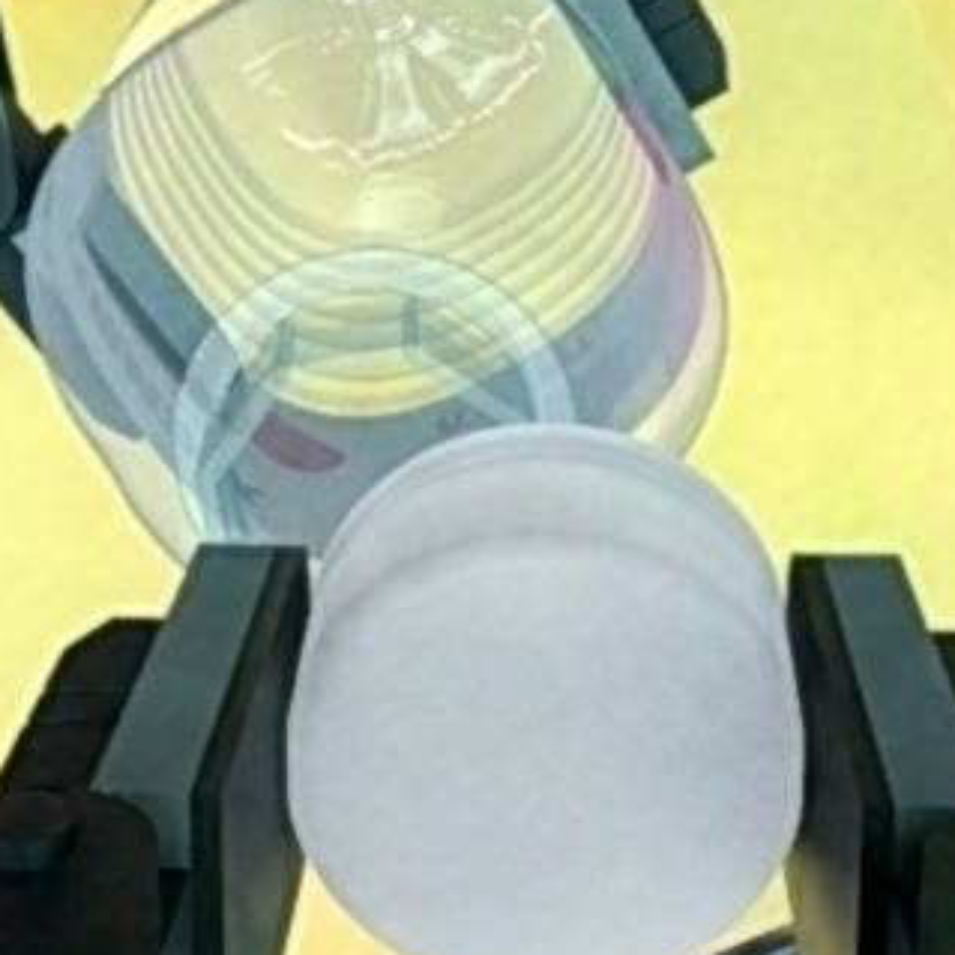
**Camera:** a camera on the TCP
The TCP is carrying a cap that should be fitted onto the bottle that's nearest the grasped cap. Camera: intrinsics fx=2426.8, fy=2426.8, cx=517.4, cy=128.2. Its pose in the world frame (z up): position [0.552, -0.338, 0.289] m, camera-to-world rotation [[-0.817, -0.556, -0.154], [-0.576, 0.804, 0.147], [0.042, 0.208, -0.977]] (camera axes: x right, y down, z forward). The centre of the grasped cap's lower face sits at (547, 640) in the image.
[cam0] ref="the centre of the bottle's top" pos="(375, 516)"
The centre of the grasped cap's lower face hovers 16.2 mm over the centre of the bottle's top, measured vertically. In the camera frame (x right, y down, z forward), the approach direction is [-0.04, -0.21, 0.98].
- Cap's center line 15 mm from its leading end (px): (544, 766)
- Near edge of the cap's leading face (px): (538, 421)
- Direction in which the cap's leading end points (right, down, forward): [0.02, -0.31, 0.95]
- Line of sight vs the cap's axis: 30°
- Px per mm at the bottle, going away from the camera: 13.0
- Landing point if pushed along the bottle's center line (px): (535, 548)
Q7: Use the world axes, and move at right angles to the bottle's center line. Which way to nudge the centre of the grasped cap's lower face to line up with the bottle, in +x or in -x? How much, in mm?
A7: +x, 11.0 mm
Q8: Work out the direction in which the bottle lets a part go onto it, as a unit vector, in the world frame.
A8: [0.00, 0.00, -1.00]
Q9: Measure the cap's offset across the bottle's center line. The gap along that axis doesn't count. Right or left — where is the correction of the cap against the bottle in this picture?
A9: Left
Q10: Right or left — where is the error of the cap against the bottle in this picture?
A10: Right
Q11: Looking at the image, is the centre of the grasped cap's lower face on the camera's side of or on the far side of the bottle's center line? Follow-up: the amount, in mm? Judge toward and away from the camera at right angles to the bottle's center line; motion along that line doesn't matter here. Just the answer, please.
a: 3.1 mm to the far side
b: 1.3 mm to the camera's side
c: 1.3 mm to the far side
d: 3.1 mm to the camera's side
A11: a
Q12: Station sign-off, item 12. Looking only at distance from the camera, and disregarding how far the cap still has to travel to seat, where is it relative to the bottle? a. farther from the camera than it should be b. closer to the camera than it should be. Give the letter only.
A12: a
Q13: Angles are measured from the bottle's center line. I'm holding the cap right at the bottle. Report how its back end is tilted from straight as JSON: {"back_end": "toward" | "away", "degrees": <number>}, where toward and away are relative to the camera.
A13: {"back_end": "away", "degrees": 6}
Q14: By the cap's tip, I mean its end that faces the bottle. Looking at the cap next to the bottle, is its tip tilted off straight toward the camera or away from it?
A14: Its tip is tilted off toward the camera.
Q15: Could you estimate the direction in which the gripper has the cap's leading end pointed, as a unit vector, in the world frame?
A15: [0.01, -0.12, -0.99]
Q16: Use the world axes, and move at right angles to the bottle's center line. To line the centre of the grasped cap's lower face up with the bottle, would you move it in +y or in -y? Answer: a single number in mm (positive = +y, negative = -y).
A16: 4.5
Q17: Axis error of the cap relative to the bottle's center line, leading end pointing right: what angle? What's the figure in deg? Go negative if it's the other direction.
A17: 4
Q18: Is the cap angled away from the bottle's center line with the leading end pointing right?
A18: Yes
